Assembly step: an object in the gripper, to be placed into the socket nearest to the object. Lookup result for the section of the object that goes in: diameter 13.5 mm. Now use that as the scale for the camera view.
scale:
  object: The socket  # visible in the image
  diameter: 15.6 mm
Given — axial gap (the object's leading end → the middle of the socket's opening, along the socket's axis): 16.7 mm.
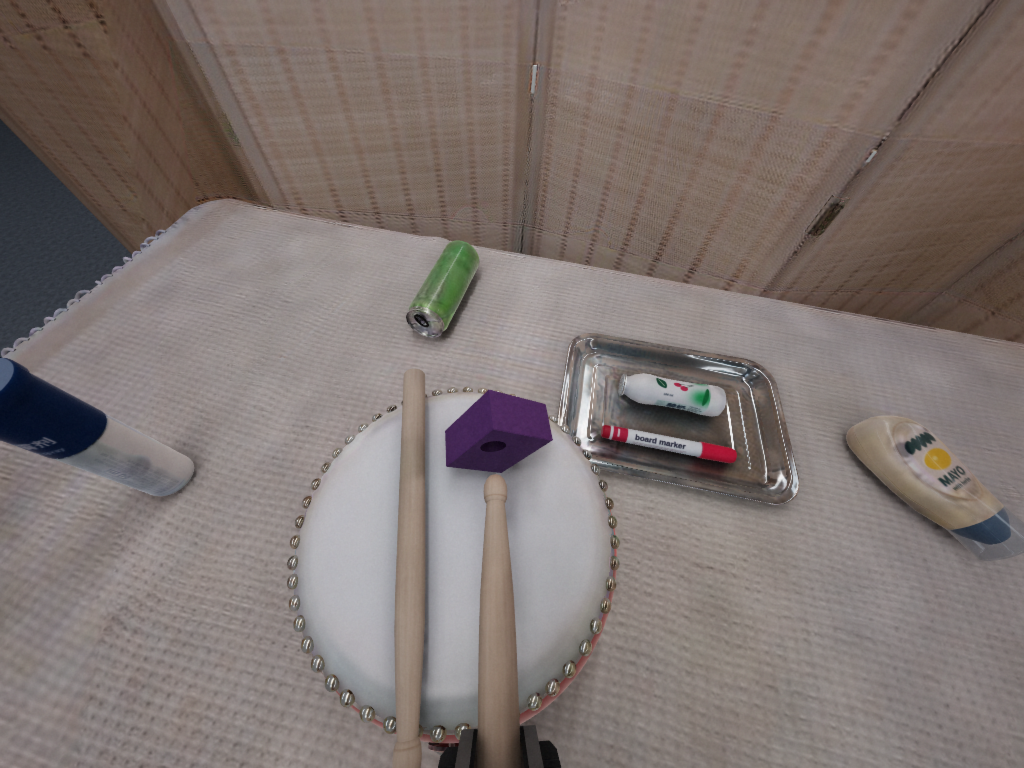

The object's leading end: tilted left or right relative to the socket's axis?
right
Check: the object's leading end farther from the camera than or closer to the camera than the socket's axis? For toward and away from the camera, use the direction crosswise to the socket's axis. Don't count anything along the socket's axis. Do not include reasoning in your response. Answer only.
farther
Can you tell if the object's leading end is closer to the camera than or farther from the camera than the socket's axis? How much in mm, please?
farther, 2.5 mm
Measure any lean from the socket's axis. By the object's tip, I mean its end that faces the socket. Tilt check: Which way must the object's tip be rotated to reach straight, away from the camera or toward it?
The tip must be rotated 4° toward the camera.
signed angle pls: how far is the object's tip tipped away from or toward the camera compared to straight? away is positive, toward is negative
+4°
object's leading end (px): (495, 475)
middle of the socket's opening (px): (493, 446)
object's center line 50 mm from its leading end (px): (496, 569)
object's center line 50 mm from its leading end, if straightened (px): (505, 569)
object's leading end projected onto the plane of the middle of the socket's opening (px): (492, 448)
